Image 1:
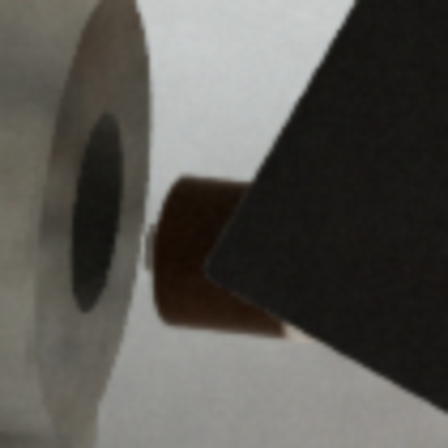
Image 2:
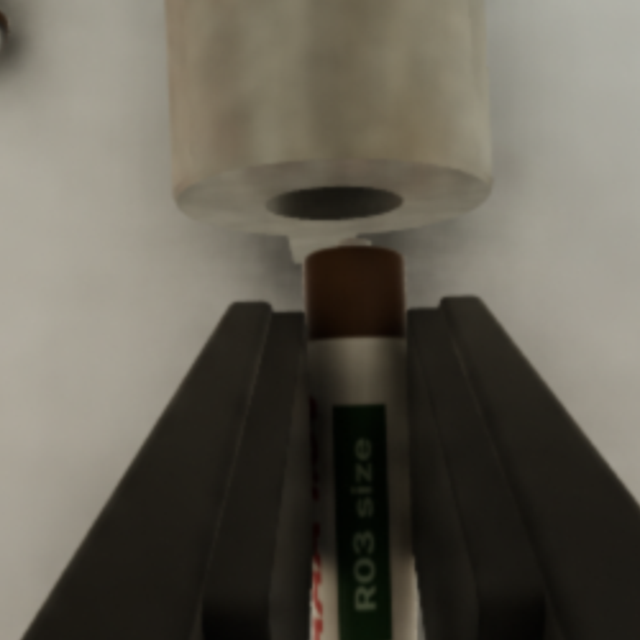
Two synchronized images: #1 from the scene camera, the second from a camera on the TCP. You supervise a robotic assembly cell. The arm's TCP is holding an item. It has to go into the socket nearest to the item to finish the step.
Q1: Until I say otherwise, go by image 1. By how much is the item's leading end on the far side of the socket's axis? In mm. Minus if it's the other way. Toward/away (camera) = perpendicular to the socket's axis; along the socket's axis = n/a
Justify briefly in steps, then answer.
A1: Image 1: leading end at (149, 247), socket at (97, 212)
Image 2: leading end at (353, 241), socket at (334, 204)
Let g be the gap along the axis, d the offset away from image 1's camera, and s the offset downward in image 1
s ≈ 1.9 mm
In image 1 it looks 3.6 mm out along the axis: 0.97 g + 0.22 d = 3.6
In image 2 it looks 1.7 mm across the axis (right is positive): 0.92 d - 0.39 s = 1.7
Solving: g = 3.1 mm, d = 2.7 mm
So: +2.7
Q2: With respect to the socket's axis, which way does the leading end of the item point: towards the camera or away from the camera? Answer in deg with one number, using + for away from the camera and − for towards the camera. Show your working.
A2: Leading end at (149, 247)
10 mm back along its center line: (299, 264)
If it were straight, that would be at (300, 266)
The difference has a component of 0.5 px towards the camera
At about 2.38 px/mm, that's 0.5 / 2.38 = 0.2 mm
Its tail end leans asin(0.2 / 10) = 1° that way, so its leading end points away from the camera
So: +1
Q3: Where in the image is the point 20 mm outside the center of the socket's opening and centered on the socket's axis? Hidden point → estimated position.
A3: (403, 250)
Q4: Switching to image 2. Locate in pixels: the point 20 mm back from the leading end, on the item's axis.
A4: (359, 442)
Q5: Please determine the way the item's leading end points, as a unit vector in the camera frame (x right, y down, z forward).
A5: [-0.03, -1.00, 0.03]
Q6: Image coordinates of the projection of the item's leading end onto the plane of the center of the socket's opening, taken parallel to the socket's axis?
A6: (352, 210)
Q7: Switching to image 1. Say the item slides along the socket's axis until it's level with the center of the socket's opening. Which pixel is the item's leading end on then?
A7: (103, 241)
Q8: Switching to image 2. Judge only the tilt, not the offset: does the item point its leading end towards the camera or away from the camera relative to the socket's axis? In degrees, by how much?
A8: 1° away
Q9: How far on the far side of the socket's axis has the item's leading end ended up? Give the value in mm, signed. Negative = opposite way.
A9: +2.8
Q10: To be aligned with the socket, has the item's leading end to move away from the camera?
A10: No
